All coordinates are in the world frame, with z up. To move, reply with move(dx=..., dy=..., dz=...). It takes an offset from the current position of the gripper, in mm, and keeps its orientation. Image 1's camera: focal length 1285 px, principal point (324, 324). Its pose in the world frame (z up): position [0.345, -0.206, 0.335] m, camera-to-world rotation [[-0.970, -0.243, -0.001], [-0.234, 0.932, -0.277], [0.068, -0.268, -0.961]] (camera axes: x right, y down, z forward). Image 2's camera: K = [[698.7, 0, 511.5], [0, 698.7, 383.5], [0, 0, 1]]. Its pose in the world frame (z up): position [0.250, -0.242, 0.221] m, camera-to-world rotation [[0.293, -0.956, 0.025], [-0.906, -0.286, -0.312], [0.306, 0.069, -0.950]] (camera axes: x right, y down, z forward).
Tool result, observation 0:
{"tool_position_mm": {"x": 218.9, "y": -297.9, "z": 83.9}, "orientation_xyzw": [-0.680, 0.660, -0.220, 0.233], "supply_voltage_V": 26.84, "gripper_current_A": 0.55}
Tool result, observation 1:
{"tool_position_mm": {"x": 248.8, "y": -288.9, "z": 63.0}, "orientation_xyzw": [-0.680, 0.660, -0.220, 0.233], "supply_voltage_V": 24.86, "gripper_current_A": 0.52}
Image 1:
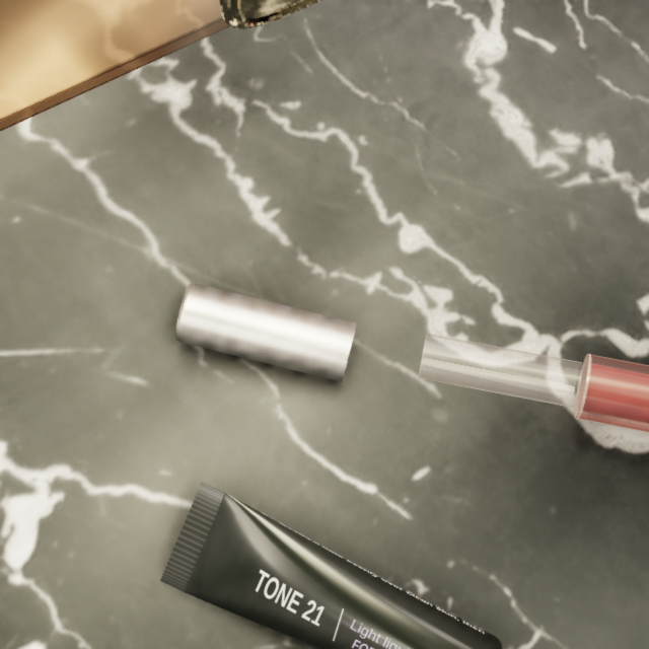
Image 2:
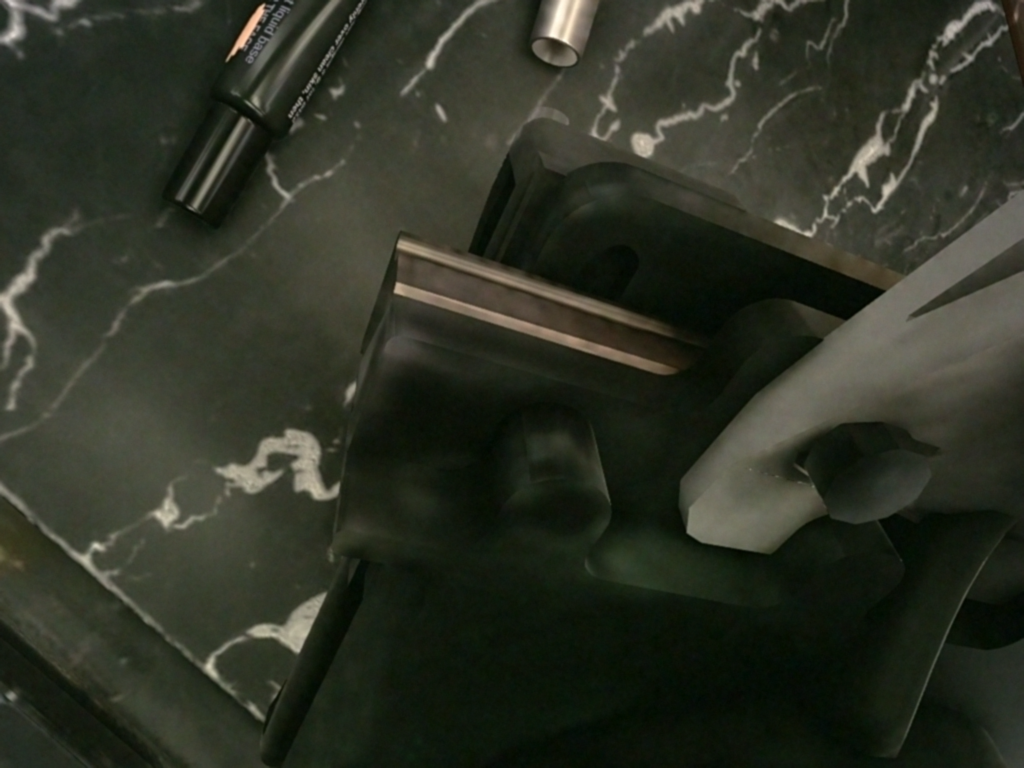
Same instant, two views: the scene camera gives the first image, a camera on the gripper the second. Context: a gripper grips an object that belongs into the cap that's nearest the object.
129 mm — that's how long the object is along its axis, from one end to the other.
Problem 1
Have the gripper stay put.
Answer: move(dx=0.0, dy=0.0, dz=0.0)
